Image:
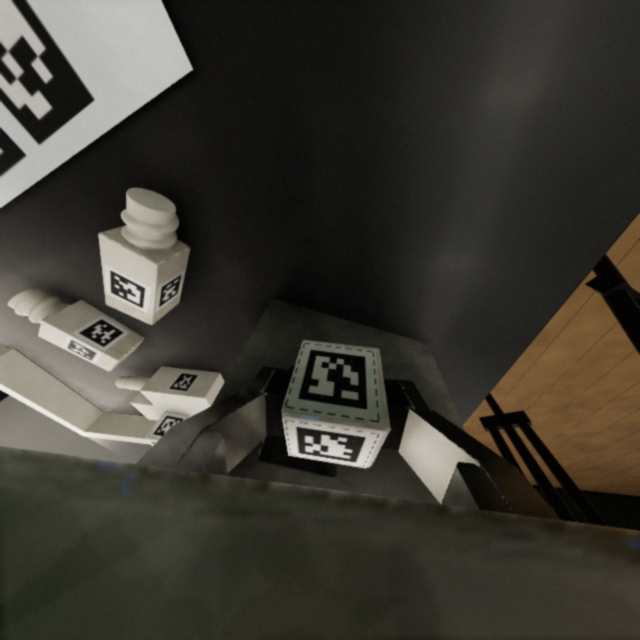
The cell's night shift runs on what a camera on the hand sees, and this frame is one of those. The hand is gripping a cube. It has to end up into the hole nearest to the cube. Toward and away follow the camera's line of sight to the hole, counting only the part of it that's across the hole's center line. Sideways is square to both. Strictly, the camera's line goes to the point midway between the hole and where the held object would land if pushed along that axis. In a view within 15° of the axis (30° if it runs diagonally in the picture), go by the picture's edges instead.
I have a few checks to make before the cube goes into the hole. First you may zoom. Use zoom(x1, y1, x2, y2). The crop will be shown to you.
zoom(250, 330, 450, 530)
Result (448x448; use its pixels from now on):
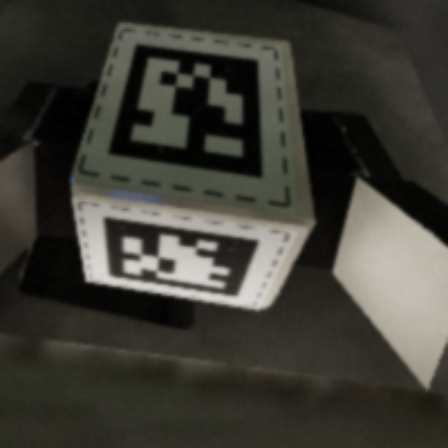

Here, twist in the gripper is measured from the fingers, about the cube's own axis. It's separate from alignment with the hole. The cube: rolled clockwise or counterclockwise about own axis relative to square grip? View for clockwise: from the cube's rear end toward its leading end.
Clockwise

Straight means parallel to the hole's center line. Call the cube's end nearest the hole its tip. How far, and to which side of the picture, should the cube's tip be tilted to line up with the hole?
13° to the left

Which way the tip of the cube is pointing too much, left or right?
It points too much to the right.
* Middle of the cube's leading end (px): (183, 202)
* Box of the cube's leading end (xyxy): [82, 120, 271, 314]
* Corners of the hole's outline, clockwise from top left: (66, 125), (200, 160), (193, 332), (15, 291)
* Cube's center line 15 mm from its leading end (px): (189, 157)
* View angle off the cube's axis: 26°
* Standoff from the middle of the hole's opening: 11.6 mm
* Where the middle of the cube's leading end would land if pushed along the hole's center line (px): (166, 226)
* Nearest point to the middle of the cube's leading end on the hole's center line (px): (135, 189)
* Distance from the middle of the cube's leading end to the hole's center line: 9.2 mm
